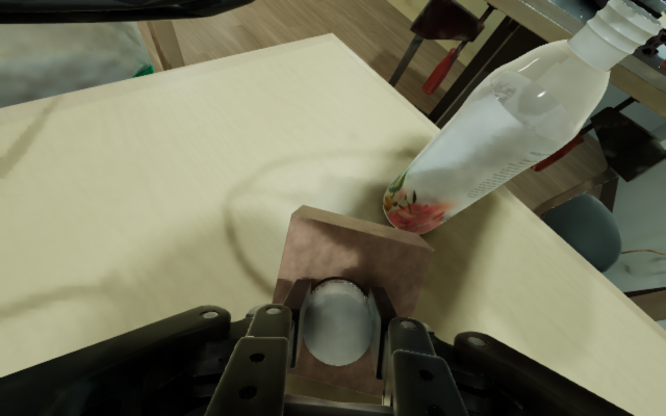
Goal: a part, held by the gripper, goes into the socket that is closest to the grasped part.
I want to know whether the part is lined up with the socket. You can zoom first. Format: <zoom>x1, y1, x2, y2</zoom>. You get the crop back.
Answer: <zoom>280, 250, 410, 380</zoom>
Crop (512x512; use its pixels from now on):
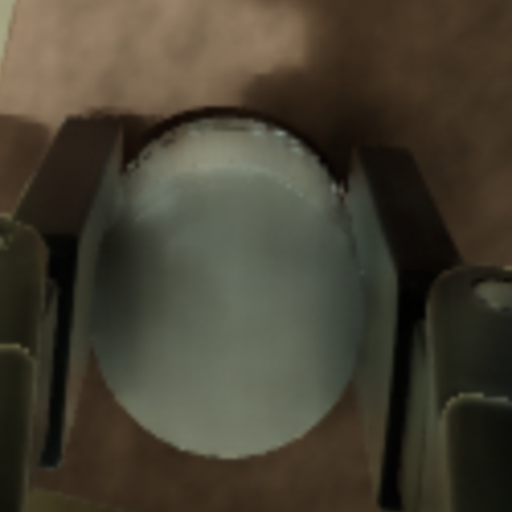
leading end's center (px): (227, 247)
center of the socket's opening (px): (225, 222)
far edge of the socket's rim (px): (216, 334)
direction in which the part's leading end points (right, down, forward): [0.02, 0.13, 0.99]
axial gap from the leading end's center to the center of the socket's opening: 6 mm
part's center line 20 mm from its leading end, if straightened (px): (219, 352)
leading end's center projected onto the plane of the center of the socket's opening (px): (228, 223)

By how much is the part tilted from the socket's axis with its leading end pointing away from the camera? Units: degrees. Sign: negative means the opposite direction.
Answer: 16.7

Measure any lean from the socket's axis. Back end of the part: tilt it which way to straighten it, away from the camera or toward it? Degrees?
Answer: Away from the camera, 16.7°
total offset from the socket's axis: 1 mm
